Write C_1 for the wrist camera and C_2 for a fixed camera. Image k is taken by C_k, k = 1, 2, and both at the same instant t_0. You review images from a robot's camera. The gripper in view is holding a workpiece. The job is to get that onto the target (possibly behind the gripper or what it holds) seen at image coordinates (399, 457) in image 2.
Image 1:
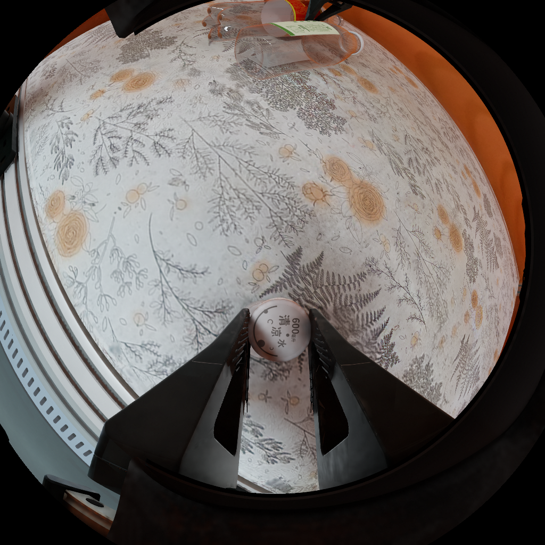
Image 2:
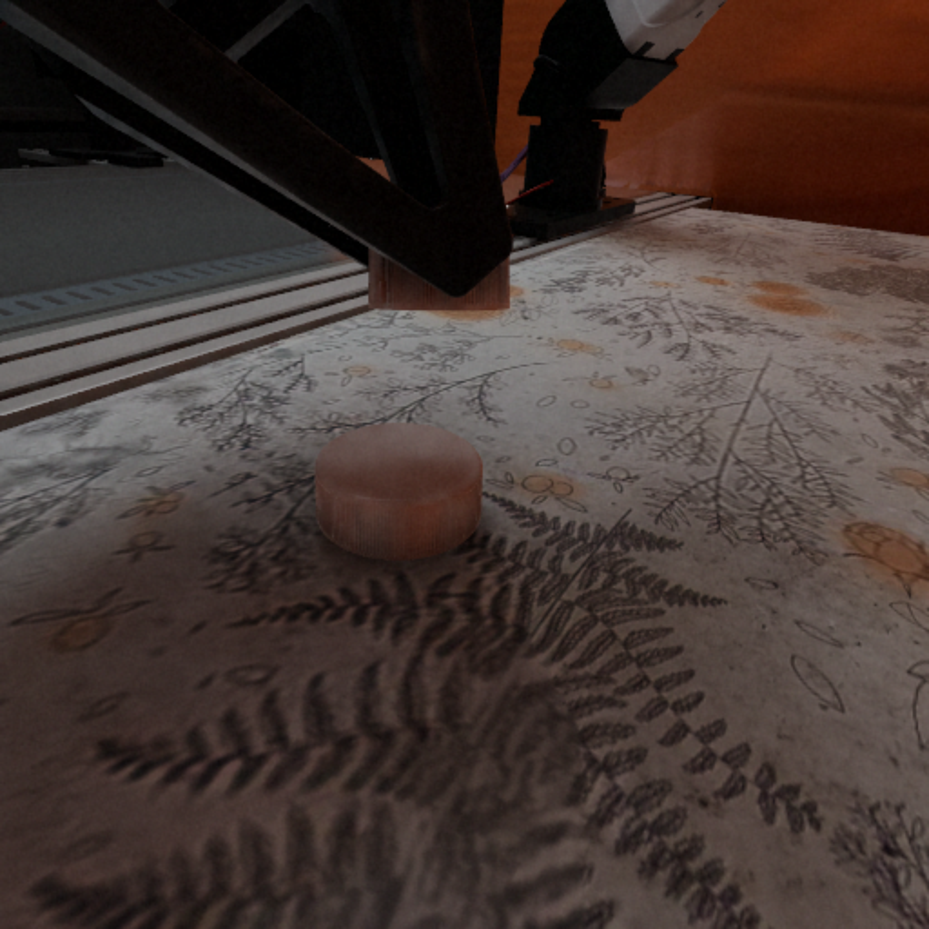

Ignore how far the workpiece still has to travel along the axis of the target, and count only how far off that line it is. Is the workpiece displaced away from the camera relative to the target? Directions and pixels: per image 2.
Yes
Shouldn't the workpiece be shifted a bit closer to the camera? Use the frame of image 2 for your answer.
Yes
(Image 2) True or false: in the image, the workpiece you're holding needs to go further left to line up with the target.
True
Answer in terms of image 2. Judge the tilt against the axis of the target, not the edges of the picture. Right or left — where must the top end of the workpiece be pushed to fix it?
It must be pushed to the right.
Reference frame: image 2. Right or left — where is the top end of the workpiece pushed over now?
It is pushed over to the left.
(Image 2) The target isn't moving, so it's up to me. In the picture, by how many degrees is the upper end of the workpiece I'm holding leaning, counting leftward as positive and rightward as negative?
2°
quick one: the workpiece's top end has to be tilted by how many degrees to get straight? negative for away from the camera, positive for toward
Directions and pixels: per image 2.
+14°
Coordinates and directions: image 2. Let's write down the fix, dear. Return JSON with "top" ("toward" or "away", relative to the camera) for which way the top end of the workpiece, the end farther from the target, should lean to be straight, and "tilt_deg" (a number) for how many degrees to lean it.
{"top": "toward", "tilt_deg": 14}
